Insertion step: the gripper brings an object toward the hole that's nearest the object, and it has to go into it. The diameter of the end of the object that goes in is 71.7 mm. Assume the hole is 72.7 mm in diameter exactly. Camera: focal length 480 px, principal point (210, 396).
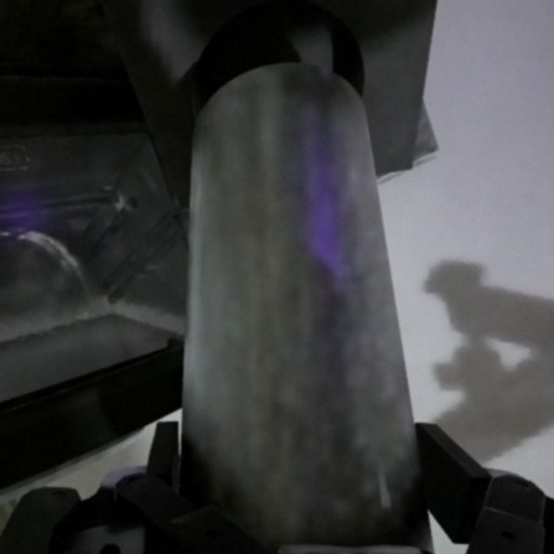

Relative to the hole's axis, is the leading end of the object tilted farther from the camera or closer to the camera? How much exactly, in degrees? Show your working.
If it were straight, the object would be seen about 37° from end-on
It's seen about 46° from end-on
Its back end leans 46 - 37 = 9° farther from the camera, so its leading end points closer to the camera
So: closer, 9°

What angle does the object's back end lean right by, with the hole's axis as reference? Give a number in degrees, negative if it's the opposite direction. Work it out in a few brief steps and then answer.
Leading end at (277, 141)
50 mm back along its center line: (283, 246)
If it were straight, that would be at (281, 233)
The difference has a component of 0.8 px right
At about 2.69 px/mm, that's 0.8 / 2.69 = 0.3 mm
Its back end leans asin(0.3 / 50) = 0° that way
So: 0

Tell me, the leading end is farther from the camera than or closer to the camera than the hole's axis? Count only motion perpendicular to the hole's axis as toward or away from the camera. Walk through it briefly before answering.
Leading end at (277, 141), hole at (276, 99)
Gap along the axis ≈ 23.3 mm
Pushed straight in, it lands at (275, 105)
Its miss has a component of 6.6 px farther from the camera
Scale that way ≈ 2.25 px/mm
Offset = 6.6 / 2.25 = 2.9 mm
So: farther
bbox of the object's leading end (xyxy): [193, 60, 366, 199]
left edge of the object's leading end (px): (194, 153)
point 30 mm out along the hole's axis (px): (278, 146)
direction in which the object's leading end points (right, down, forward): [0.00, -0.96, 0.29]
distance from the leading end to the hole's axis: 2.9 mm
